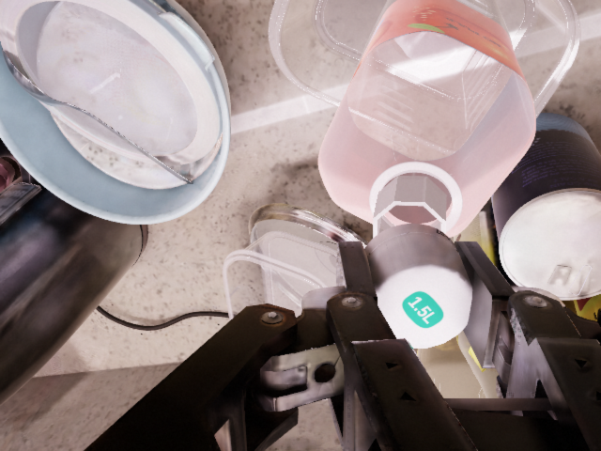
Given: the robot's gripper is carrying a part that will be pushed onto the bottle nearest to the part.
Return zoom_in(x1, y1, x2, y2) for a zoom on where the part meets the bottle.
zoom_in(330, 130, 540, 340)
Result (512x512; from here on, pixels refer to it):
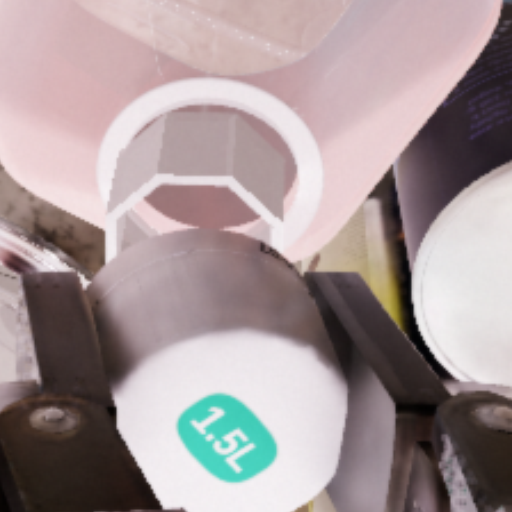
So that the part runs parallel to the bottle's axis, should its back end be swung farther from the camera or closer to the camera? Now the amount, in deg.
Farther, 5 degrees
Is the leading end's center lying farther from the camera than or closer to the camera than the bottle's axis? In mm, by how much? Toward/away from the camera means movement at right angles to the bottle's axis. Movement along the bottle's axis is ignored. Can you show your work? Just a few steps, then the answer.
Leading end at [191, 333], bottle at [192, 250]
Gap along the axis ≈ 15.5 mm
Pushed straight on, it lands at [198, 266]
Its miss has a component of 15.1 px farther from the camera
Scale that way ≈ 6.0 px/mm
Offset = 15.1 / 6.0 = 2.5 mm
So: Farther, 2.5 mm
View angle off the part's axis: 34 degrees
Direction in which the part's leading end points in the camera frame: [0.00, -0.47, 0.88]
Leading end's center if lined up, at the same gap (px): [185, 316]
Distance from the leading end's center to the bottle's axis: 2.7 mm
